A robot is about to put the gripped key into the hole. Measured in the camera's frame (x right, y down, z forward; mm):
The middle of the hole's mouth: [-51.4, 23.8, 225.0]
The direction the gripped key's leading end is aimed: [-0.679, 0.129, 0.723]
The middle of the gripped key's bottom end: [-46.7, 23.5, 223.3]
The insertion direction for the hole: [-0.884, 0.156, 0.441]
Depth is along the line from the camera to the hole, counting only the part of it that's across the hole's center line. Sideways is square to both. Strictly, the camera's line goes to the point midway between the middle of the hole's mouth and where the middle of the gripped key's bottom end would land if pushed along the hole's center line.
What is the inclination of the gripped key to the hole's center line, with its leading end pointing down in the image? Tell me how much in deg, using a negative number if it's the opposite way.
-1
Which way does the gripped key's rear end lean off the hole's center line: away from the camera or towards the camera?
Towards
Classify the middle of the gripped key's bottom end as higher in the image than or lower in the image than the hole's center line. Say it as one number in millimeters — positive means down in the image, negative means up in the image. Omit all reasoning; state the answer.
0.5
